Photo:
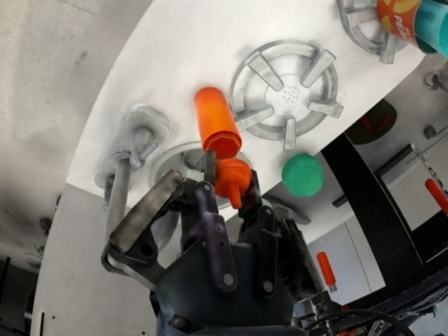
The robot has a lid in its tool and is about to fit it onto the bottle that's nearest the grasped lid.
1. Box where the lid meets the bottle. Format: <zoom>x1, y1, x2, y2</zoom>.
<zoom>170, 110, 290, 230</zoom>
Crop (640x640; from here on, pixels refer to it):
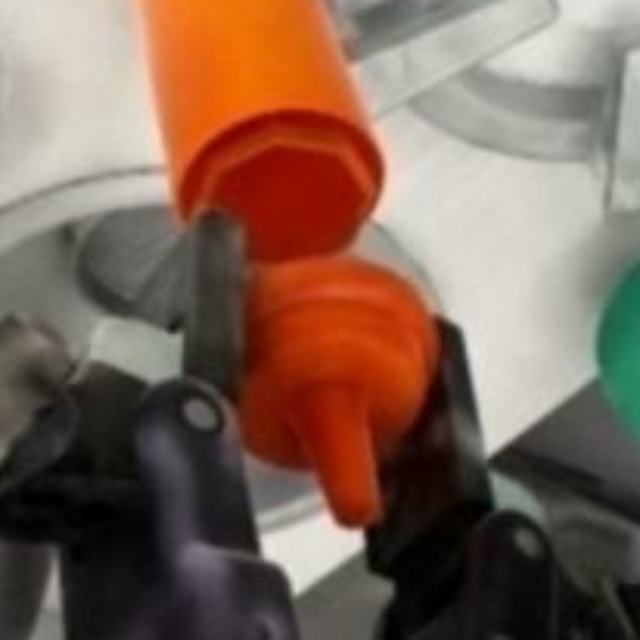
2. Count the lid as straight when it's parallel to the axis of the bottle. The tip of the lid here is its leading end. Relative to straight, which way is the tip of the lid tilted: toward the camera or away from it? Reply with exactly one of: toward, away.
away
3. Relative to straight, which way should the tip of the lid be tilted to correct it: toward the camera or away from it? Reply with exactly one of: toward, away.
toward
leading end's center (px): [314, 348]
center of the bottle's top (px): [286, 207]
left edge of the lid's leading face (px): [195, 369]
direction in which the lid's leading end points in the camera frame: [-0.11, -0.66, 0.74]
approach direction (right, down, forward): [-0.12, -0.72, 0.68]
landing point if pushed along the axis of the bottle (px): [289, 209]
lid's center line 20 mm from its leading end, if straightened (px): [334, 460]
